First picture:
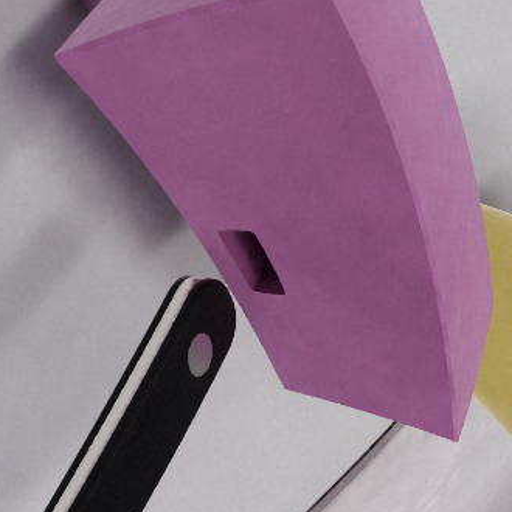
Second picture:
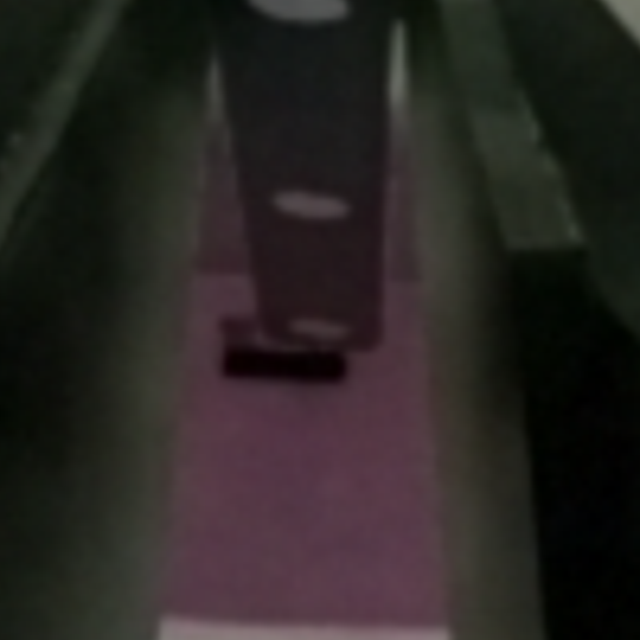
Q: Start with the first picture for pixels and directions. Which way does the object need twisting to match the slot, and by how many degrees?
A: Counterclockwise, 4.3°
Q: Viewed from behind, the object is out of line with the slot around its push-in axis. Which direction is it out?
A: Clockwise
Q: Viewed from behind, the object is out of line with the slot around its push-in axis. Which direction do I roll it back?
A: Counterclockwise
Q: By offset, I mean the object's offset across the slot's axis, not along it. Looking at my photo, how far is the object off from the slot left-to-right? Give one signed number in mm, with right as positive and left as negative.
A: -3.3 mm
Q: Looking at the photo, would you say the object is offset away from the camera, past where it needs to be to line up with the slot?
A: No
